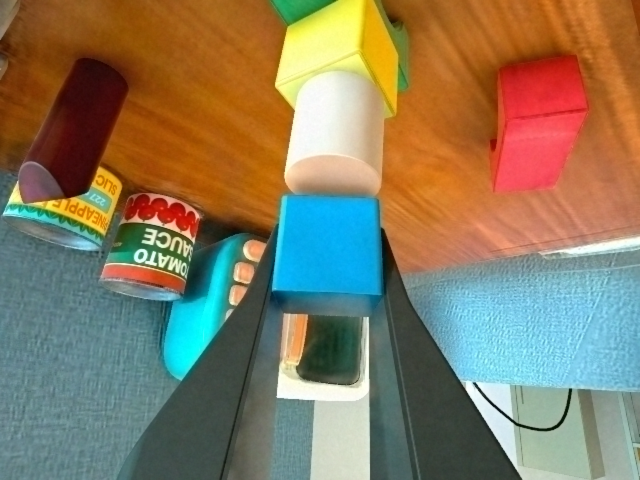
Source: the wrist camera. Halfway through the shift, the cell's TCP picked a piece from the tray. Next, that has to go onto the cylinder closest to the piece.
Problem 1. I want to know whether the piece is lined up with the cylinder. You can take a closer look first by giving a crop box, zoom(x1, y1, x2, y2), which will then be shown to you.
zoom(220, 90, 450, 320)
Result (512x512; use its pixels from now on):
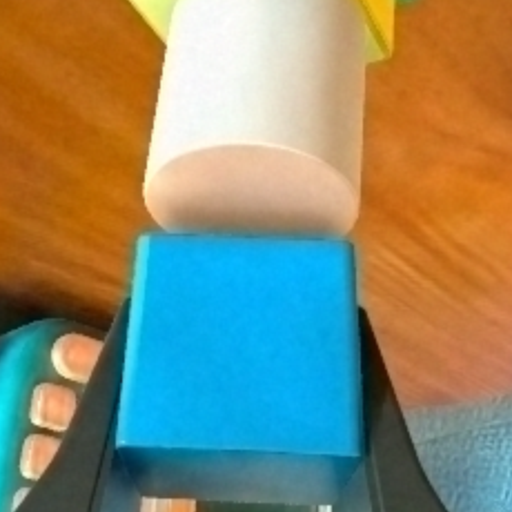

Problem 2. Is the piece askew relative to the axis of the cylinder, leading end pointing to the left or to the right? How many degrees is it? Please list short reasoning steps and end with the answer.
Leading end at (243, 285)
20 mm back along its center line: (238, 414)
If it were straight, that would be at (230, 414)
The difference has a component of 8.5 px to the right
At about 7.27 px/mm, that's 8.5 / 7.27 = 1.2 mm
Its rear end leans asin(1.2 / 20) = 3° that way, so its leading end points to the left
So: 3 degrees left

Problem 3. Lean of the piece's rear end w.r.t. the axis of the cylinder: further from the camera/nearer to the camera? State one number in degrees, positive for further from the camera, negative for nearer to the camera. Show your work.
Leading end at (243, 285)
20 mm back along its center line: (238, 414)
If it were straight, that would be at (230, 414)
The difference has a component of 0.6 px nearer to the camera
At about 2.17 px/mm, that's 0.6 / 2.17 = 0.3 mm
Its rear end leans asin(0.3 / 20) = 1° that way, so its leading end points further from the camera
So: -1

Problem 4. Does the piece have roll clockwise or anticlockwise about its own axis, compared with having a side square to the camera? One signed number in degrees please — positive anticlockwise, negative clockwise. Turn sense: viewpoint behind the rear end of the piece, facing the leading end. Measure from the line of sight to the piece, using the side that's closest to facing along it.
0

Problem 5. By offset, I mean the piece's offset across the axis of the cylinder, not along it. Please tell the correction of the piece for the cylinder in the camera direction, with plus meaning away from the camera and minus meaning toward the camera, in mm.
-14.6 mm

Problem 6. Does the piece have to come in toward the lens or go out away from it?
in
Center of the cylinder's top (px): (250, 209)
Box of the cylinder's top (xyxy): [143, 144, 358, 261]
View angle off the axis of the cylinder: 58 degrees
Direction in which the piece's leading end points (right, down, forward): [0.04, -0.91, 0.40]
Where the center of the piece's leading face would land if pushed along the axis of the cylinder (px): (246, 261)
